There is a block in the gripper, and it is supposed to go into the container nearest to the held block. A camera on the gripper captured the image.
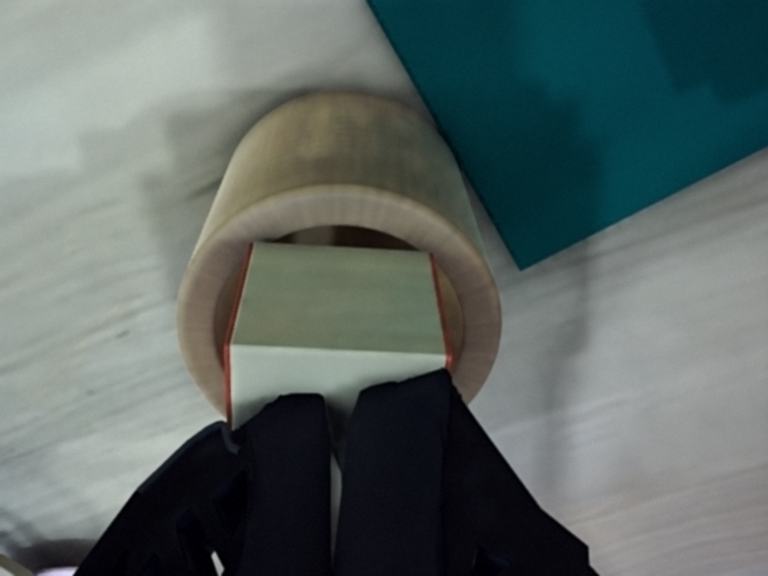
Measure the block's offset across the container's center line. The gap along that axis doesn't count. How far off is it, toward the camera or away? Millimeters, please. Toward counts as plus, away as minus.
+4.9 mm
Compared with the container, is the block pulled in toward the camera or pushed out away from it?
Pulled in
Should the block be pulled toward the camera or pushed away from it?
pushed
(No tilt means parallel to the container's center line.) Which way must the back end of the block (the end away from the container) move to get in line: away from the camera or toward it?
Toward it
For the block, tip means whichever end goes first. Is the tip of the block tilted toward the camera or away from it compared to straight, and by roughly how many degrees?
Toward the camera, 2°
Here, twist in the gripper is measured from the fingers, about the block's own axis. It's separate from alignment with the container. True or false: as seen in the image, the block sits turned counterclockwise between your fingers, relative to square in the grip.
False
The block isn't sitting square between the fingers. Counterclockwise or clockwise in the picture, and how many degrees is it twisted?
Clockwise, 11°
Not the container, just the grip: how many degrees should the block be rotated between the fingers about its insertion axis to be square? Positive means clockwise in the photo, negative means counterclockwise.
-11°
